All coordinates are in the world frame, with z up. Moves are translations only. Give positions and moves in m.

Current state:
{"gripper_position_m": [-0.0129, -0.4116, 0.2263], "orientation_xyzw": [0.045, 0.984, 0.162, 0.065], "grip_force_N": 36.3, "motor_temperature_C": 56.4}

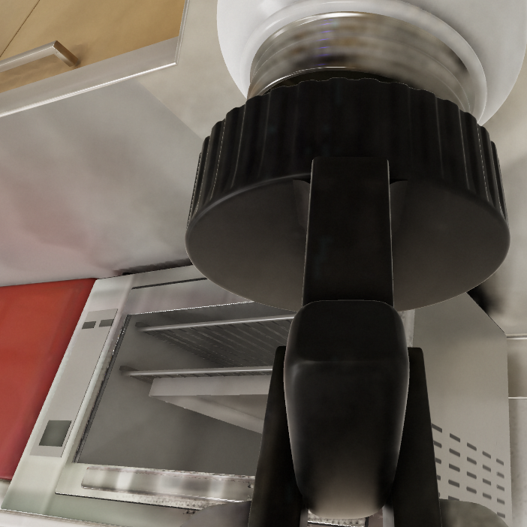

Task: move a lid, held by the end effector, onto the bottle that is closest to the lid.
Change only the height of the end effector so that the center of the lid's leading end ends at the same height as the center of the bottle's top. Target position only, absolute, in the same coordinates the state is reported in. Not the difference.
[-0.0129, -0.4116, 0.2133]
